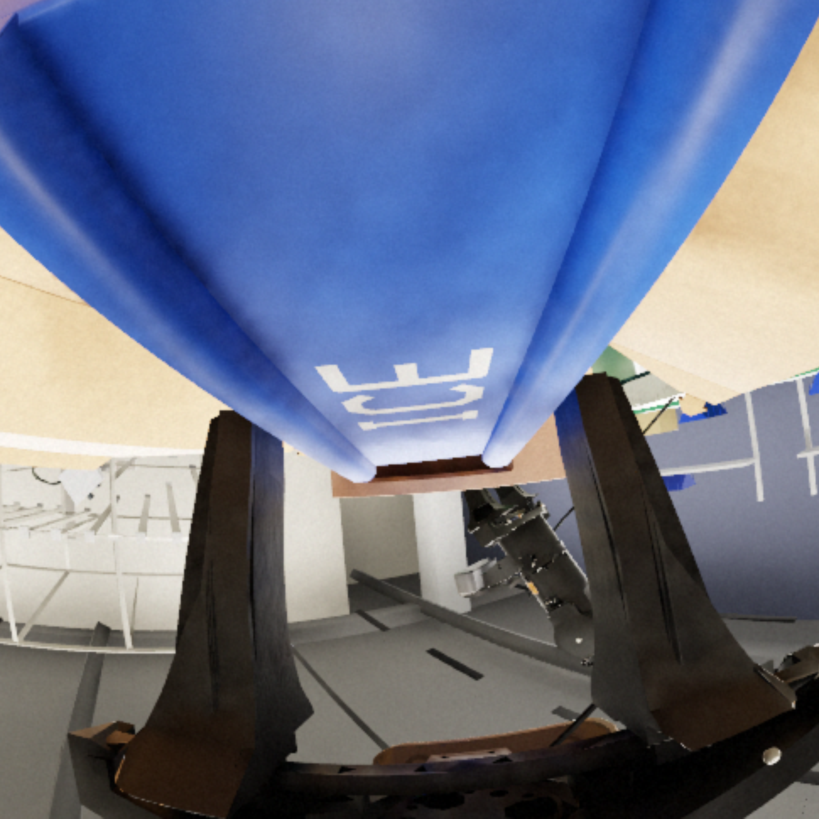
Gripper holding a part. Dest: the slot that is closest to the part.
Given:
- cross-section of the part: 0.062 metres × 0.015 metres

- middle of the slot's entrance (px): [435, 458]
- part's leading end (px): [428, 457]
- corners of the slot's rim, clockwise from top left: [356, 444], [510, 432], [513, 470], [359, 483]
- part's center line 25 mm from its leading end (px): [425, 447]
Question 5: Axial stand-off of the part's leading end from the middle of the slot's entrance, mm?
Unclear from nearly end-on: roughly 0 to 21 mm. A side view would help.
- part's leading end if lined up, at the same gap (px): [435, 459]
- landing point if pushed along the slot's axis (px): [428, 457]
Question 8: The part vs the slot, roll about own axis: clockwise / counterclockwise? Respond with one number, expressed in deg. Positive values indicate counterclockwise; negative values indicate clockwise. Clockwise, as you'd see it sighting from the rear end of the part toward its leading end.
2
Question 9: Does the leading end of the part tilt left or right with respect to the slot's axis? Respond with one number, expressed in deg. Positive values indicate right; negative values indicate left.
2
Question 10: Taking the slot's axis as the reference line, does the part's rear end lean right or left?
left
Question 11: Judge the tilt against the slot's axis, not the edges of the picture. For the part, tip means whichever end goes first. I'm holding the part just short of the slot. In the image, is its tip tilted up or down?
Down
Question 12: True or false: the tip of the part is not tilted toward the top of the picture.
True
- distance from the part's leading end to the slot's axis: 3 mm
